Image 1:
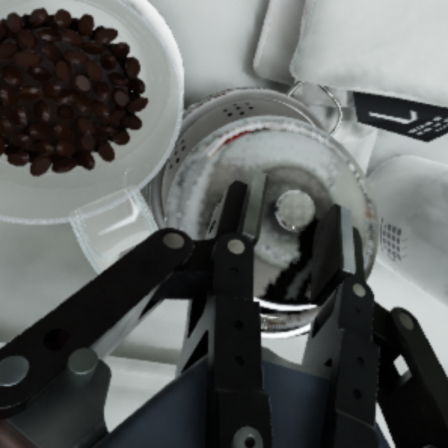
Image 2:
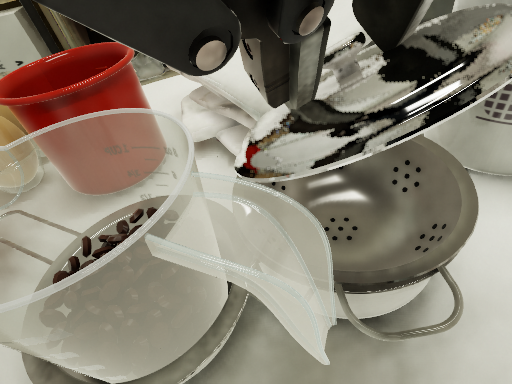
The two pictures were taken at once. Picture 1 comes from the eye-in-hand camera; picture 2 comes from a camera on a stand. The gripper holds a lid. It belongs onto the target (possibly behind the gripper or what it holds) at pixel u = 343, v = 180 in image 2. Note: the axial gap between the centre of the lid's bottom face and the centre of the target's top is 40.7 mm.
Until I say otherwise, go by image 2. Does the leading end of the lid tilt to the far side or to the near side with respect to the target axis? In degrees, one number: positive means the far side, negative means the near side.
-12.2
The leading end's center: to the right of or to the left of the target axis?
right
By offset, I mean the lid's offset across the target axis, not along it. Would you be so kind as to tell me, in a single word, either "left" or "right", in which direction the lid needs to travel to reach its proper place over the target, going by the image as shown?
left
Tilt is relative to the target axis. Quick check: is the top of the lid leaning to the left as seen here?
Yes.
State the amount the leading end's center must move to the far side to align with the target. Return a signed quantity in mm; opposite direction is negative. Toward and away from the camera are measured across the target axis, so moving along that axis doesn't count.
3.1
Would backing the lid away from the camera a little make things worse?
No
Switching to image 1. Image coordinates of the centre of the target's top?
x=254, y=186
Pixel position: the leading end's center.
x=282, y=218
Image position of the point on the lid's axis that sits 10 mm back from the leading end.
x=290, y=213
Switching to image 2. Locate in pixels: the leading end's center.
x=358, y=97
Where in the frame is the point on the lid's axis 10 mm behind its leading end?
x=346, y=69
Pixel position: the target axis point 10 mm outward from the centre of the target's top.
x=344, y=162
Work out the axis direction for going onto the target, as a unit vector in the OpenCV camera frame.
[0.16, 0.72, 0.68]
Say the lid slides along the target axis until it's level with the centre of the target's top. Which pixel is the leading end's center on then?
x=351, y=185
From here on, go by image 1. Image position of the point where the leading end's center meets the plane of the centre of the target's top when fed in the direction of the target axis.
x=252, y=195
